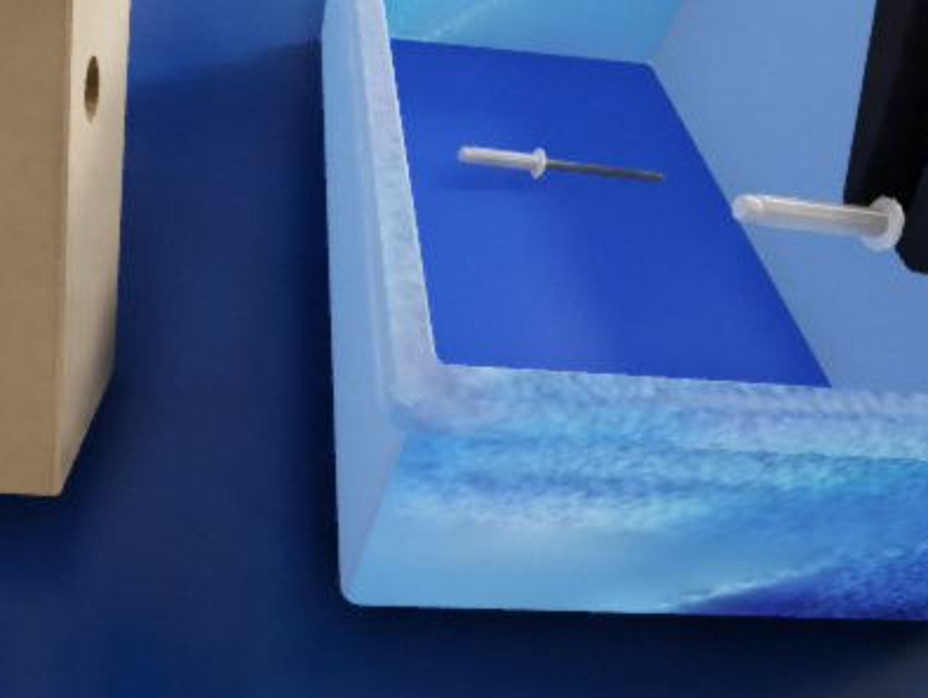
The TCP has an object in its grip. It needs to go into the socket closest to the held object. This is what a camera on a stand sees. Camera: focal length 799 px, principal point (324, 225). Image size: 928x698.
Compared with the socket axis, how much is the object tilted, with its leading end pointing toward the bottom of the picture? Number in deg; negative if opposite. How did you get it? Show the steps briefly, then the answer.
Leading end at (734, 206)
10 mm back along its center line: (818, 216)
If it were straight, that would be at (819, 214)
The difference has a component of 1.7 px toward the bottom of the picture
At about 8.97 px/mm, that's 1.7 / 8.97 = 0.2 mm
Its rear end leans asin(0.2 / 10) = 1° that way, so its leading end points toward the top of the picture
So: -1
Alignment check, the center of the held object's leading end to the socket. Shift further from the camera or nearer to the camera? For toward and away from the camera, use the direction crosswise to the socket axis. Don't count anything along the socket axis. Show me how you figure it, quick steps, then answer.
Leading end at (734, 206), socket at (92, 89)
Gap along the axis ≈ 72.1 mm
Pushed straight in, it lands at (70, 144)
Its miss has a component of 18.0 px nearer to the camera
Scale that way ≈ 2.05 px/mm
Offset = 18.0 / 2.05 = 8.8 mm
So: further
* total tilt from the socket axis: 1°
